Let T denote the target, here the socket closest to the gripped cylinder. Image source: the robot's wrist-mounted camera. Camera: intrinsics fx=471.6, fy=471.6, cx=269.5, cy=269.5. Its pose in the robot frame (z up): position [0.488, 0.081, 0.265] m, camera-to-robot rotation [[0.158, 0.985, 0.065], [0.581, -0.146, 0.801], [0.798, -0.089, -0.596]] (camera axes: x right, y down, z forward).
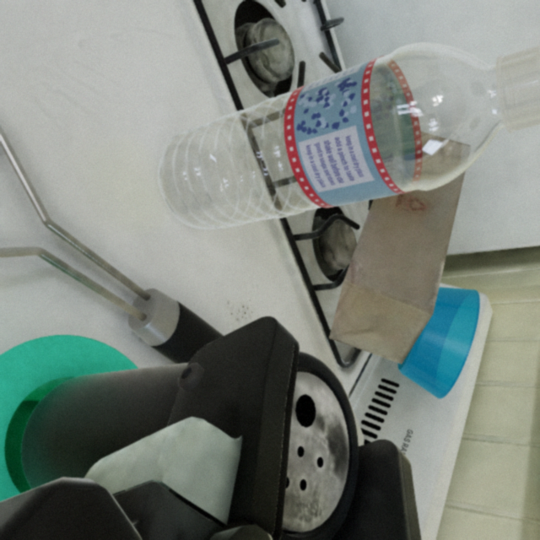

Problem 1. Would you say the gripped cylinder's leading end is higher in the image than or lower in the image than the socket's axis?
Lower
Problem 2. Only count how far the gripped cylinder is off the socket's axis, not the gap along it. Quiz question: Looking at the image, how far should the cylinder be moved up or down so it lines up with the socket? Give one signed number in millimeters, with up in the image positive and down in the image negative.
+1.2 mm
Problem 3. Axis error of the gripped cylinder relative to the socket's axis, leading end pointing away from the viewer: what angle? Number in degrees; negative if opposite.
3.6
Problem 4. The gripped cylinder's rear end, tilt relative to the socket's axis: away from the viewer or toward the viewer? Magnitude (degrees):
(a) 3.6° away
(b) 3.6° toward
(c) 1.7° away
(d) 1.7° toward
b
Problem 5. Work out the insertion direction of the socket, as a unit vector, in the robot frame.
[0.30, 0.00, -0.95]
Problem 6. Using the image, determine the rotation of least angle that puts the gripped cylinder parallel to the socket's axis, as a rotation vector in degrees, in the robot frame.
[-4, -9, -1]
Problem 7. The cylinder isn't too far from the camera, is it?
Yes, it is.
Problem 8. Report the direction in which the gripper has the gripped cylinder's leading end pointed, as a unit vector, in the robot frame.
[0.15, 0.08, -0.99]
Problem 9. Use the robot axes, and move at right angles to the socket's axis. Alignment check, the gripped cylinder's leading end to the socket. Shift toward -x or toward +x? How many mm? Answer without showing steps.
-x, 1.2 mm
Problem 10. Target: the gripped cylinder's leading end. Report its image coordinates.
[86, 439]
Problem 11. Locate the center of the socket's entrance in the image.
[73, 440]
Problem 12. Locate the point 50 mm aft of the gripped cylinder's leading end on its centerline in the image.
[177, 443]
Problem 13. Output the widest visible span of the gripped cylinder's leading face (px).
139 px
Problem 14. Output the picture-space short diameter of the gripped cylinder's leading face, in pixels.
117 px
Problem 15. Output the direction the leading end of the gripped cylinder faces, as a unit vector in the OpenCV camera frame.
[-0.72, 0.22, 0.66]
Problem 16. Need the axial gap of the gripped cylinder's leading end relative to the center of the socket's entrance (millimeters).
5.1 mm
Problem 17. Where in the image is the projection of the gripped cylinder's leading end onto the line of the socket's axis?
[81, 437]
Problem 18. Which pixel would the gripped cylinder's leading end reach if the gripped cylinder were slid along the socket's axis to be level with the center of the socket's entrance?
[78, 442]
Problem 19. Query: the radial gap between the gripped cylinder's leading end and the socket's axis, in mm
1.9 mm
